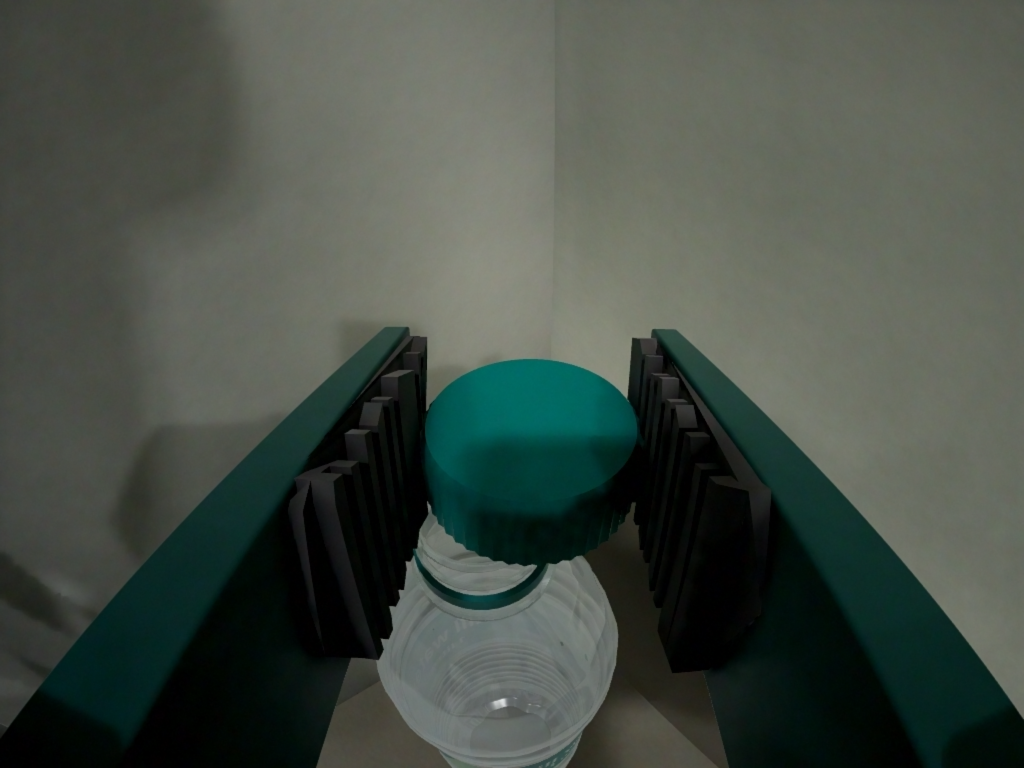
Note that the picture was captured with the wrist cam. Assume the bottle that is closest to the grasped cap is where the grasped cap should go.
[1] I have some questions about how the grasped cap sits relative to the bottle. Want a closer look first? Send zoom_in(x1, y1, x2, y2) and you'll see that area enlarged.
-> zoom_in(200, 268, 700, 768)
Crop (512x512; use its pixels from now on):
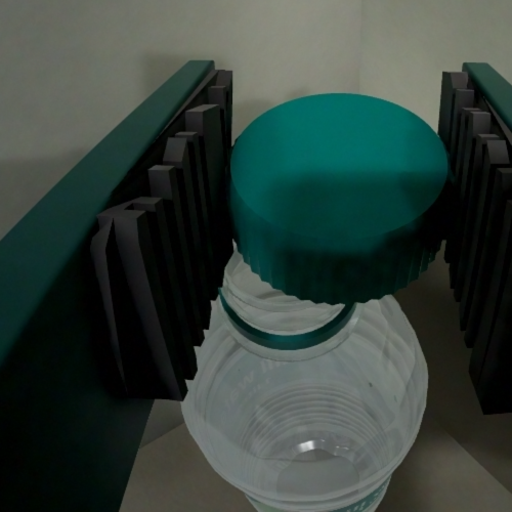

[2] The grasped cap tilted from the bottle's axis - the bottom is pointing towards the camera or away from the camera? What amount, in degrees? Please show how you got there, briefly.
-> If it were straight, the grasped cap would be seen about 39° from end-on
It's seen about 42° from end-on
Its top leans 42 - 39 = 3° away from the camera, so its bottom points towards the camera
So: Towards, 3 degrees

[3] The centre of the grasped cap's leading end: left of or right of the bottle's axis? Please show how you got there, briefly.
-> Bottom at (338, 215), bottle at (284, 247)
Gap along the axis ≈ 21.9 mm
Pushed straight on, it lands at (338, 290)
Its miss has a component of 50.6 px right
Scale that way ≈ 5.35 px/mm
Offset = 50.6 / 5.35 = 9.5 mm
So: Right

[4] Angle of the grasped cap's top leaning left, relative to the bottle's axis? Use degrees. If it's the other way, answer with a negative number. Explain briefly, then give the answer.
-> Bottom at (338, 215)
10 mm back along its center line: (339, 166)
If it were straight, that would be at (338, 168)
The difference has a component of 0.8 px right
At about 7.33 px/mm, that's 0.8 / 7.33 = 0.1 mm
Its top leans asin(0.1 / 10) = 1° that way, so its bottom points left
So: -1

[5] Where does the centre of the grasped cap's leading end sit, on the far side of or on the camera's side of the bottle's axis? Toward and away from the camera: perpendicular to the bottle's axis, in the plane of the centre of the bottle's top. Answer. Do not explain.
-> Camera's side
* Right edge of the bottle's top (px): (357, 241)
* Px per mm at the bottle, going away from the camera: 4.1
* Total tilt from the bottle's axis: 3 degrees
